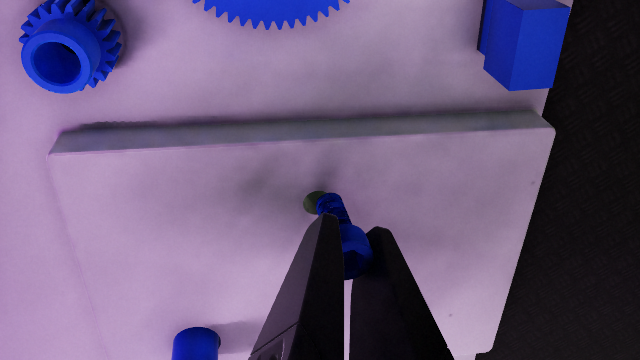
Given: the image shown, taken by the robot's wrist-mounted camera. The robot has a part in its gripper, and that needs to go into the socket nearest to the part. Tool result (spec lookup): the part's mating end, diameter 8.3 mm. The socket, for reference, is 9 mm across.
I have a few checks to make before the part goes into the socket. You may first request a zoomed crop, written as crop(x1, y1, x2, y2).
crop(260, 140, 410, 290)
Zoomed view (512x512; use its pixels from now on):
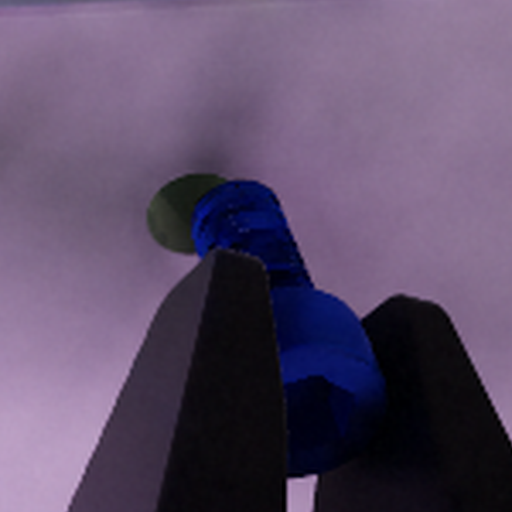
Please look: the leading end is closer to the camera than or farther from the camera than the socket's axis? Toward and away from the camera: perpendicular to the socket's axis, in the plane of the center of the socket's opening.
Closer
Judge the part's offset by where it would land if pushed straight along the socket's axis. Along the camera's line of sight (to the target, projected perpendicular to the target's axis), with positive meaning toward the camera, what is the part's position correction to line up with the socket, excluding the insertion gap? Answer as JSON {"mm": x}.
{"mm": -2.7}
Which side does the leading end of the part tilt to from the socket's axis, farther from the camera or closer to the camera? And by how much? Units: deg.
Farther, 2°
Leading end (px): (234, 215)
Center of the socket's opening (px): (196, 215)
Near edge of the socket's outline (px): (186, 176)
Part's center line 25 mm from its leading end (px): (291, 391)
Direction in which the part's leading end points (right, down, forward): [-0.16, -0.50, 0.85]
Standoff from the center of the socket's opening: 0.0051 m
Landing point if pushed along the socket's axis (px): (226, 183)
